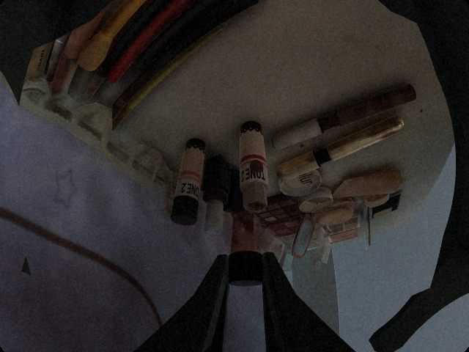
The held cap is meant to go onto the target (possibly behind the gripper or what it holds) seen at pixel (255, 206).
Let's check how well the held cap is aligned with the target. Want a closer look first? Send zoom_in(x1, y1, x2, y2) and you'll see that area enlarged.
zoom_in(170, 180, 300, 310)
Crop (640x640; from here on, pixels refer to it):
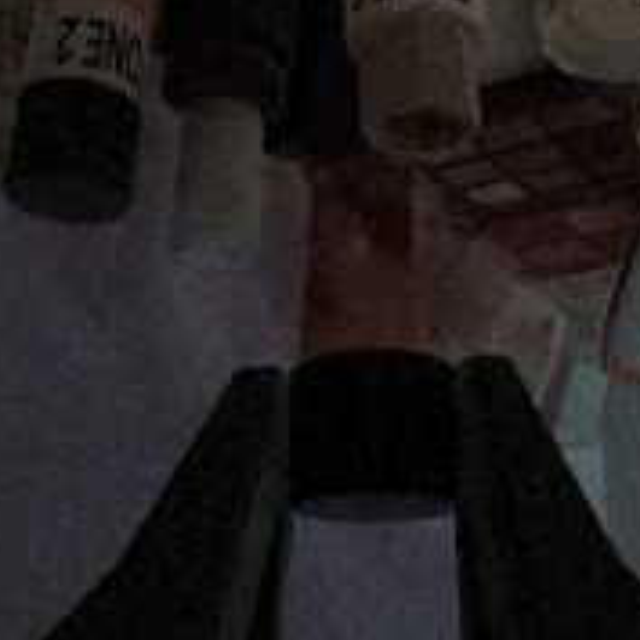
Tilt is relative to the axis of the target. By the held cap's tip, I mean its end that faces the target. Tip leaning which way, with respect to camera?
Away from the camera.
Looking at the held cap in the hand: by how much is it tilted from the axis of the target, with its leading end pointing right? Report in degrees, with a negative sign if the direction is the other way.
-1
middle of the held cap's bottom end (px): (373, 374)
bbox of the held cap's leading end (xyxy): [286, 345, 459, 399]
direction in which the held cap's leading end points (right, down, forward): [0.01, -0.75, 0.66]
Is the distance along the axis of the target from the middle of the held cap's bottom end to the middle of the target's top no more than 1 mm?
no
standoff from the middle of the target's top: 31.2 mm
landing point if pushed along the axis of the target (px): (370, 134)
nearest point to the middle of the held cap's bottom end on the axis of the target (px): (429, 372)
